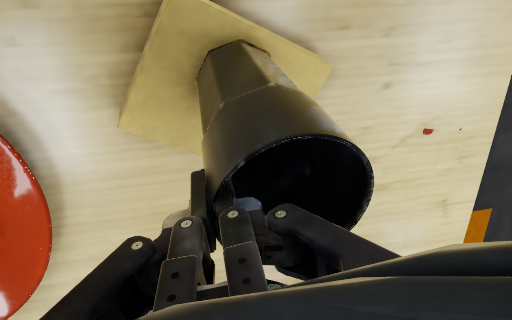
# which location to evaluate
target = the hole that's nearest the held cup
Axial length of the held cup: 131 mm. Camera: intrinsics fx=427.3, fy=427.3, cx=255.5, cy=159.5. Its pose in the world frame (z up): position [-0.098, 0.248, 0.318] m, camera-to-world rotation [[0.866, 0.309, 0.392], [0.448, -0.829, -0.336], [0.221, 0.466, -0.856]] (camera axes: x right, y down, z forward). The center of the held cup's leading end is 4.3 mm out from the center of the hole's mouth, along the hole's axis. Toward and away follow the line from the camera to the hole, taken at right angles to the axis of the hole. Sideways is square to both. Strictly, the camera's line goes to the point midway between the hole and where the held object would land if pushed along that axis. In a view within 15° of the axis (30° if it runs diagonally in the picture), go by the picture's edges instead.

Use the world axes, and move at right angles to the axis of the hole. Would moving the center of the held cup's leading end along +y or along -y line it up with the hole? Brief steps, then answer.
Move right ≈ 0.4 mm, along [0.56, 0.83, 0.00]
Move to the far side ≈ 4.0 mm, along [0.83, -0.56, 0.00]
y: 0.4 × 0.83 + 4.0 × -0.56 = -1.9 mm
So: -y
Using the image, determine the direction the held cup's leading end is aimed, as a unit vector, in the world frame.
[-0.09, 0.11, -0.99]
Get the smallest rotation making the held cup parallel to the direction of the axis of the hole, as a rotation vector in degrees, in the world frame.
[-7, -5, 0]
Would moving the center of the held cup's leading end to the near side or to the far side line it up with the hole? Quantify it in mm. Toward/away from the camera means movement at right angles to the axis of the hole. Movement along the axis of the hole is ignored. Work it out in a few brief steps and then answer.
Leading end at (235, 79), hole at (237, 81)
Gap along the axis ≈ 4.3 mm
Pushed straight in, it lands at (234, 77)
Its miss has a component of 5.5 px to the near side
Scale that way ≈ 1.36 px/mm
Offset = 5.5 / 1.36 = 4.0 mm
So: Far side, 4.0 mm
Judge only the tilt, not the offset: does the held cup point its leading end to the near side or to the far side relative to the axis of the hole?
Near side
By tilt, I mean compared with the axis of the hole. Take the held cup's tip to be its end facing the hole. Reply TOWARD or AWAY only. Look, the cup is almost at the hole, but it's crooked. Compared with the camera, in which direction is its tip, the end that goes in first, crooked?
TOWARD
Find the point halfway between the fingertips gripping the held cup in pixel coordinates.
(213, 185)
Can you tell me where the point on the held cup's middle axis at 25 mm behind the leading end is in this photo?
(243, 96)
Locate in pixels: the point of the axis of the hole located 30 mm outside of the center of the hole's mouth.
(246, 96)
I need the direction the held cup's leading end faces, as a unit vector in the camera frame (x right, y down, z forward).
[-0.24, -0.58, 0.78]
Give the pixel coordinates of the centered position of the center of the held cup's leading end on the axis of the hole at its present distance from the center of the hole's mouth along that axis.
(238, 83)
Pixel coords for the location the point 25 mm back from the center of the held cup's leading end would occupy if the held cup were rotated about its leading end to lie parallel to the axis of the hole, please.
(242, 91)
